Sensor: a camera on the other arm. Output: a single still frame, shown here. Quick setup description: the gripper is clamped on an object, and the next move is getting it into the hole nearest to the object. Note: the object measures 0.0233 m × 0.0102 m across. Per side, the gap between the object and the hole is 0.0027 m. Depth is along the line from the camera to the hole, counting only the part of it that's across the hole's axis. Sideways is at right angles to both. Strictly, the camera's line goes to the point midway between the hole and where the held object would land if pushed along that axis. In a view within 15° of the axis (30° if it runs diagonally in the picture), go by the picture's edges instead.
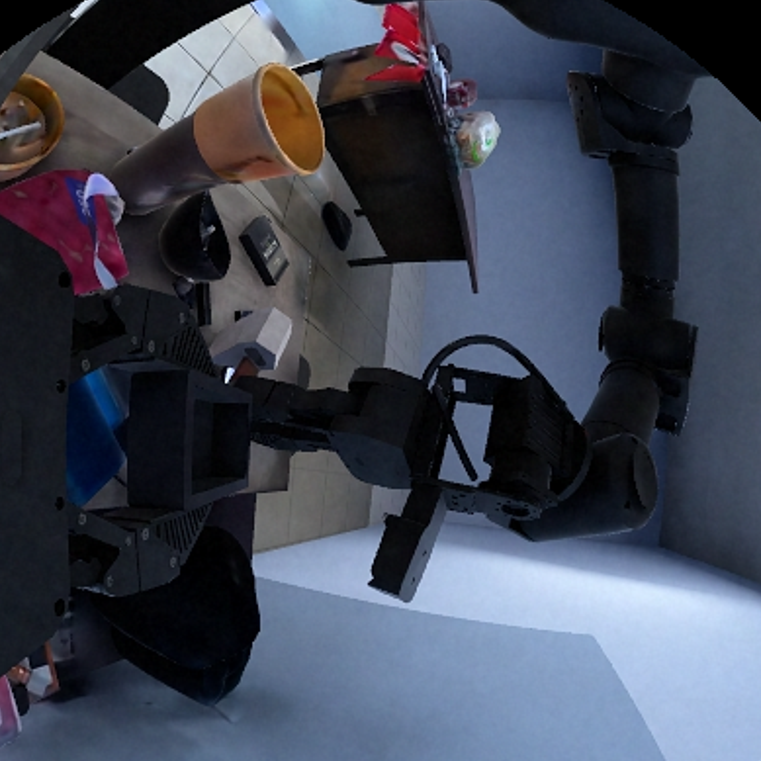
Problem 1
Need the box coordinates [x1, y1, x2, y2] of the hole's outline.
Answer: [243, 347, 266, 366]
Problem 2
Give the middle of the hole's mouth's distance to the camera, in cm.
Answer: 39.4 cm
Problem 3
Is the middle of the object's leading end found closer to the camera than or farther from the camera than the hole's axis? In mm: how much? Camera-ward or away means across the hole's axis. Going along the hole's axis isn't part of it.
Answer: Can't tell exactly from this view: somewhere between 12 mm closer and 2 mm farther. I'd look again from closer, or from another side.
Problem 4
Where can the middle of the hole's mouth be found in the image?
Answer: [255, 356]
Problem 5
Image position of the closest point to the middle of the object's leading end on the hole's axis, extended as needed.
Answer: [252, 362]
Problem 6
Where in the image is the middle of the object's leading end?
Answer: [252, 362]
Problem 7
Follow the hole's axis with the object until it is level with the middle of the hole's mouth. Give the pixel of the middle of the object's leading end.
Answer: [255, 356]
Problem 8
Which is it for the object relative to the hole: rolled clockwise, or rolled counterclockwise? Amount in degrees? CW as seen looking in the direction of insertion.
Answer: Can't tell exactly from this view: probably between 9° clockwise and 26° counterclockwise. I'd look again from closer, or from another side.
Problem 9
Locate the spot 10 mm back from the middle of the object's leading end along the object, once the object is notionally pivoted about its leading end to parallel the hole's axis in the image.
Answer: [248, 370]
